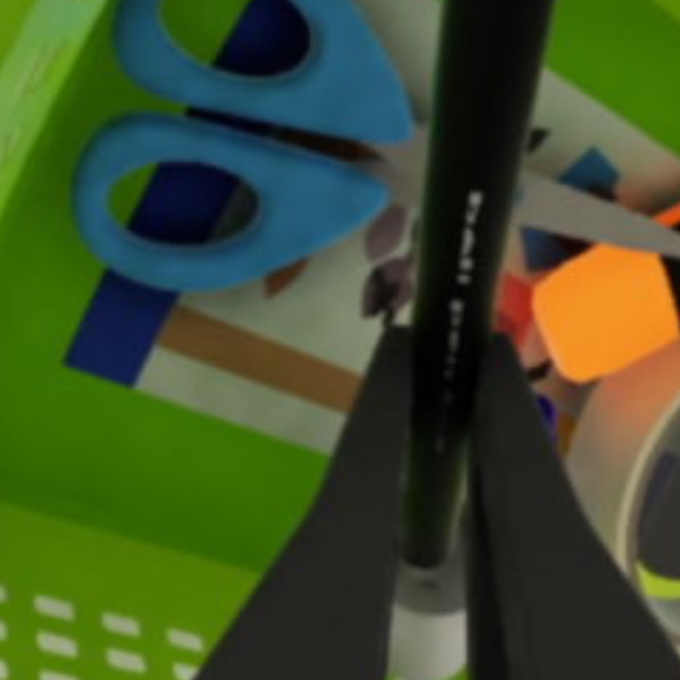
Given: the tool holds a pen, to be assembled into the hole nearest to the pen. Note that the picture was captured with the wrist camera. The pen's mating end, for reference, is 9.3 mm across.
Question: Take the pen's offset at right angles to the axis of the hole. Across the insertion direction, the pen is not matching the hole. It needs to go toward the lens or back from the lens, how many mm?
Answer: Toward the lens, 0.8 mm.
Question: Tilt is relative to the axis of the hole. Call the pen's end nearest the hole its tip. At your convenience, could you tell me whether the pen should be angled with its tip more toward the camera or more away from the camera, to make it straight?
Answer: Away
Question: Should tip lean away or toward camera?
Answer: away
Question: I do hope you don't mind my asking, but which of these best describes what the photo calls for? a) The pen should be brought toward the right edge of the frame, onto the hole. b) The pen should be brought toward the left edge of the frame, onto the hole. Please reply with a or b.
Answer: a
